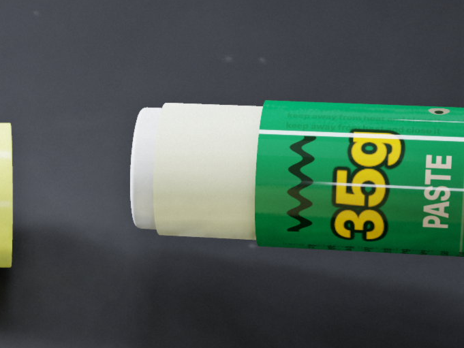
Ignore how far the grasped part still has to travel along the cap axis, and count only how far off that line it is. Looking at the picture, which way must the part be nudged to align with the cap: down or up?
Down

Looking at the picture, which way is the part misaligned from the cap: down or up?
Up

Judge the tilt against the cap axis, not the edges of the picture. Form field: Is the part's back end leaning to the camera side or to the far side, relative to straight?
The back end leans 14° to the camera side.

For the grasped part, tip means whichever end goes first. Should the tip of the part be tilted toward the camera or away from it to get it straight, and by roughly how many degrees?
Toward the camera, 14°

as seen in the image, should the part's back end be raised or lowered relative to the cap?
it should be raised.
